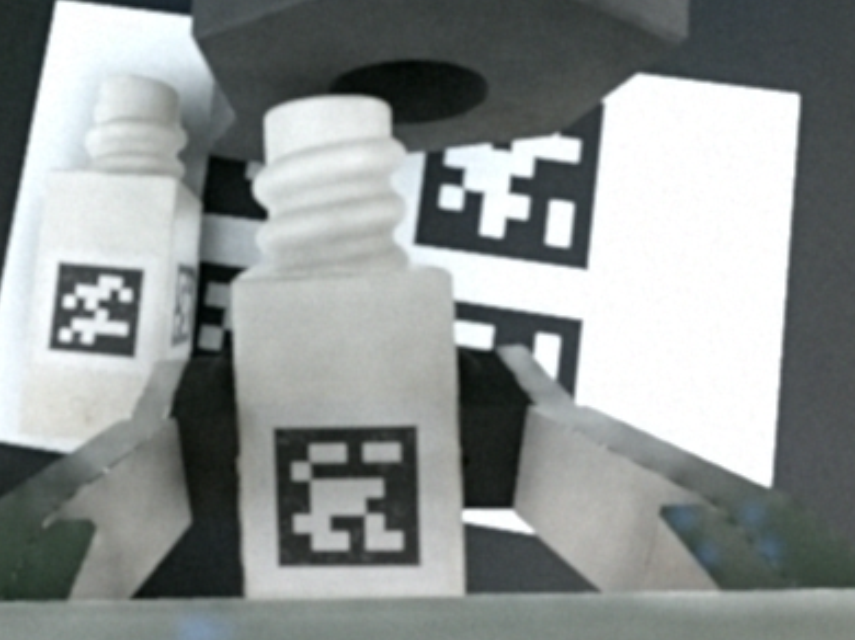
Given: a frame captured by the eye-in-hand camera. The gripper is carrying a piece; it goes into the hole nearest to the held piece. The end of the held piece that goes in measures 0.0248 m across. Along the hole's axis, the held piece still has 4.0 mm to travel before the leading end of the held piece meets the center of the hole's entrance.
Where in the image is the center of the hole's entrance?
(403, 97)
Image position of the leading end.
(326, 112)
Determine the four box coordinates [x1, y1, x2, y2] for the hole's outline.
[324, 59, 489, 124]
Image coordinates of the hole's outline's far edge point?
(396, 124)
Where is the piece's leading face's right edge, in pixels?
(389, 107)
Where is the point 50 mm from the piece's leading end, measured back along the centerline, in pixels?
(339, 416)
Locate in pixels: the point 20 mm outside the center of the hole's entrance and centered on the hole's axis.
(397, 216)
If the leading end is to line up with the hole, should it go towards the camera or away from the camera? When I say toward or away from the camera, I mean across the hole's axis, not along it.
Away
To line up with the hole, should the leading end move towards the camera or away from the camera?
Away
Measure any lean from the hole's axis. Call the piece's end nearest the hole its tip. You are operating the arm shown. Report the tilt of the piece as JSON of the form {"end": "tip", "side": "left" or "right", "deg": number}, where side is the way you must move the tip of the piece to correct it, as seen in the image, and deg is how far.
{"end": "tip", "side": "right", "deg": 6}
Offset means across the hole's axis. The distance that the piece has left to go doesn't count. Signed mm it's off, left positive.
12.4 mm
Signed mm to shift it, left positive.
-12.4 mm
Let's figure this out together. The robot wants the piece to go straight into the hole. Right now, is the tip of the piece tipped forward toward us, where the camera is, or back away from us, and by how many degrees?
Forward toward us, 7 degrees.
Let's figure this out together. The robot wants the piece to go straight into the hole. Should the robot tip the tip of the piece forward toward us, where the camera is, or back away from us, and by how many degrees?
Back away from us, 7 degrees.
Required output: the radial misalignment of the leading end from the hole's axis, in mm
12.8 mm
